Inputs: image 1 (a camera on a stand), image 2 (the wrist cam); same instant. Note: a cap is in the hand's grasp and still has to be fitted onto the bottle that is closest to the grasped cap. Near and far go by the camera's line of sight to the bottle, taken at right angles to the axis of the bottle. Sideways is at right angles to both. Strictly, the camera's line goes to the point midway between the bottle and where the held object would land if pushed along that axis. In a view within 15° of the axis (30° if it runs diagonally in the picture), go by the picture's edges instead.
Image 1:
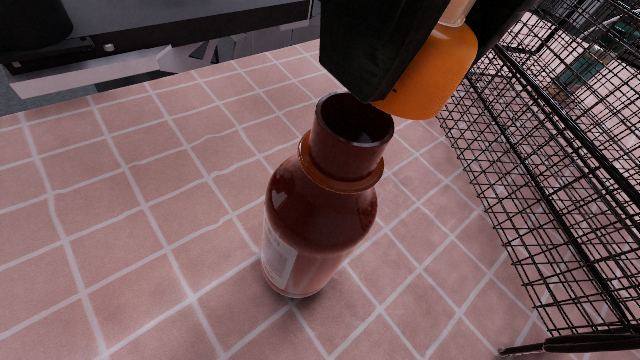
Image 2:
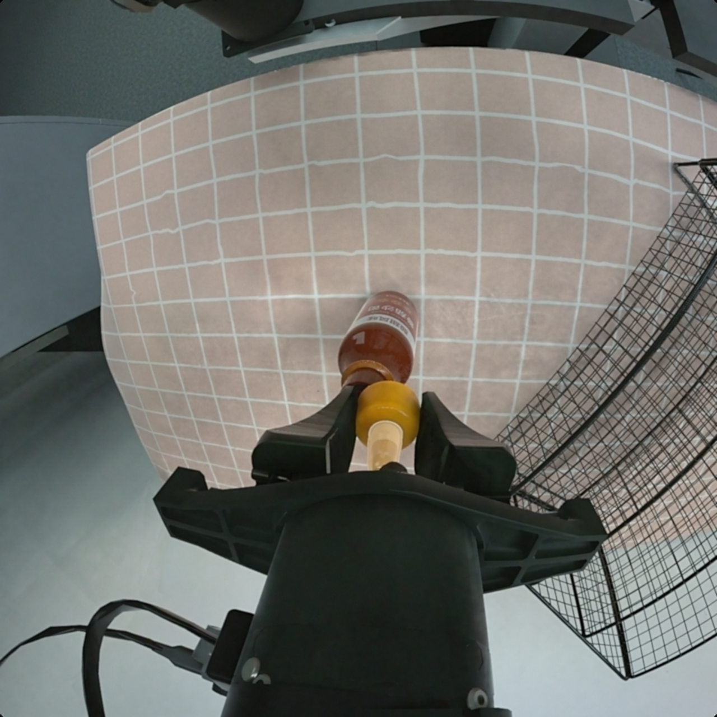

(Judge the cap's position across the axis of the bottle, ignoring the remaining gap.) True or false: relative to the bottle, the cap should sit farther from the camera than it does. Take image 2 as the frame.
True
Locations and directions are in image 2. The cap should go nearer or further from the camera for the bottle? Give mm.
Further, 4.8 mm.
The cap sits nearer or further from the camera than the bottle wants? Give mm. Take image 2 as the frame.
Nearer, 4.8 mm.
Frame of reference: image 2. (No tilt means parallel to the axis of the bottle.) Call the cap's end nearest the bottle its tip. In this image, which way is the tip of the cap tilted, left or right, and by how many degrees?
Left, 5 degrees
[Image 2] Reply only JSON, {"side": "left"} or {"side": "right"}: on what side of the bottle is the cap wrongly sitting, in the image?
{"side": "right"}
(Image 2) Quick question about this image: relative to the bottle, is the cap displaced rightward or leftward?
It's displaced rightward.
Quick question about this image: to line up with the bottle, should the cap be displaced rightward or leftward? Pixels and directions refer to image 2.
It should be displaced leftward.
